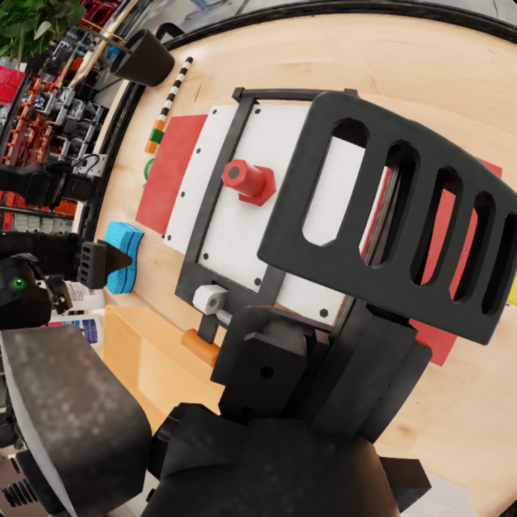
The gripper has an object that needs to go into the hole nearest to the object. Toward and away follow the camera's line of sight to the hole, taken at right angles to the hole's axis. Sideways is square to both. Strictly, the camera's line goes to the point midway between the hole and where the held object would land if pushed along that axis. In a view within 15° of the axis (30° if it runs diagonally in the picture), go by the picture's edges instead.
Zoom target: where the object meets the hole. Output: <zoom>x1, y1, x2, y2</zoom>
<zoom>180, 270, 280, 370</zoom>
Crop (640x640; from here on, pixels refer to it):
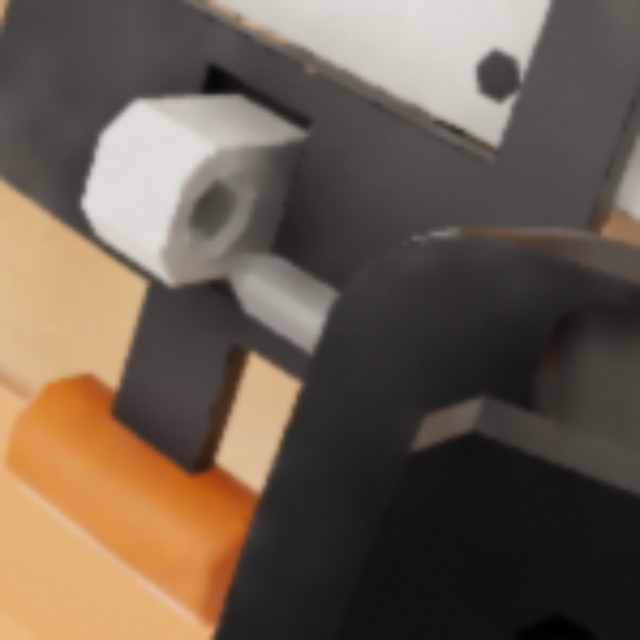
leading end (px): [233, 265]
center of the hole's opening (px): [220, 214]
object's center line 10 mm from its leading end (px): [305, 310]
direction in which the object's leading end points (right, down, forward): [-0.80, -0.34, 0.49]
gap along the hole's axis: 3.5 mm
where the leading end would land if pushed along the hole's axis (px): [209, 250]
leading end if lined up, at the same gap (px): [245, 229]
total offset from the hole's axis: 4.1 mm
